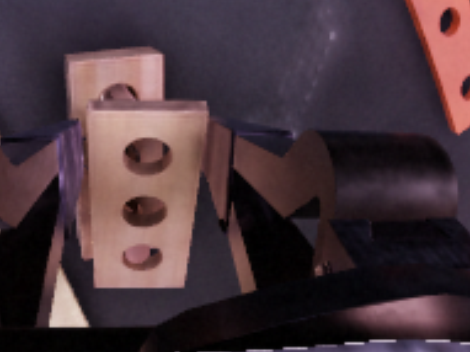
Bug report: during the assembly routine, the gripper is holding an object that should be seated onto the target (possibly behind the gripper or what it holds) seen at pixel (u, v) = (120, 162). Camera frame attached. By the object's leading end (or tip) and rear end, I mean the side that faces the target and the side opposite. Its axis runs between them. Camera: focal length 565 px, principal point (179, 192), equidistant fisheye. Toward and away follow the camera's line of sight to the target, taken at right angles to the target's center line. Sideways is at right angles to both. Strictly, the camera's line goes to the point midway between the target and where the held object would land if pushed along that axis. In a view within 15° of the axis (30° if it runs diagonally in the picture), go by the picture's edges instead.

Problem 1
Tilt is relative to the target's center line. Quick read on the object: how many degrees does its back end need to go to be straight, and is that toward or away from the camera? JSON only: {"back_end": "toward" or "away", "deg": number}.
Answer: {"back_end": "toward", "deg": 11}
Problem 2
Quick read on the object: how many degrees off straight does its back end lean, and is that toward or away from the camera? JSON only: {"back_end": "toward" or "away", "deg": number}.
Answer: {"back_end": "away", "deg": 11}
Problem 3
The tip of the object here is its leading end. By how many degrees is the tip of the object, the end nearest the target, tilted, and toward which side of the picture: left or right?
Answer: 19° to the right
